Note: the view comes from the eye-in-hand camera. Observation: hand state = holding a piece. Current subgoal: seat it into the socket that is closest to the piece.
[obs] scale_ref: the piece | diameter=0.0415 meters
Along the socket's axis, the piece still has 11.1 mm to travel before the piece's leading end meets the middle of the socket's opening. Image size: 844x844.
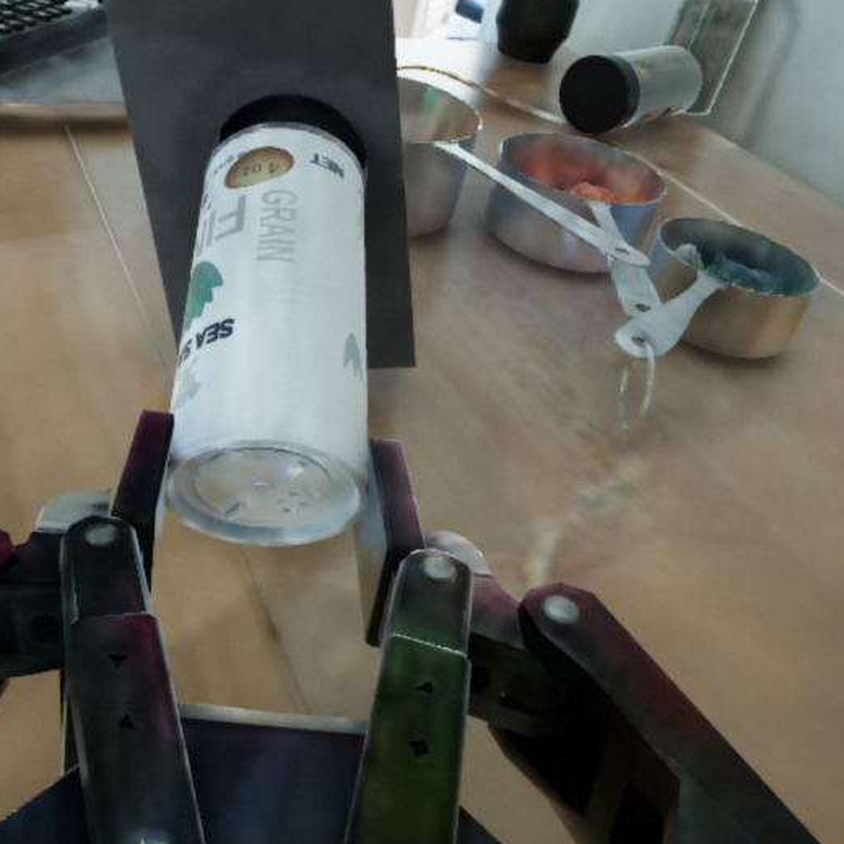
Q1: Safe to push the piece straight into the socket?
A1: No. Tilt the piece's rear end 5° to the left and 17° toward the viewer, pivoting on its leading end. Shift the piece 0.6 mm away from the viewer. Then slide it straight in.
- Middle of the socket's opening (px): (288, 169)
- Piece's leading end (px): (284, 184)
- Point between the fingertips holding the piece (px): (264, 461)
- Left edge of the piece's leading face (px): (204, 173)
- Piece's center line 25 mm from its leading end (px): (279, 254)
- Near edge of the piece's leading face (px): (299, 121)
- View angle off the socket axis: 24°
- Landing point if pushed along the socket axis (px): (287, 167)
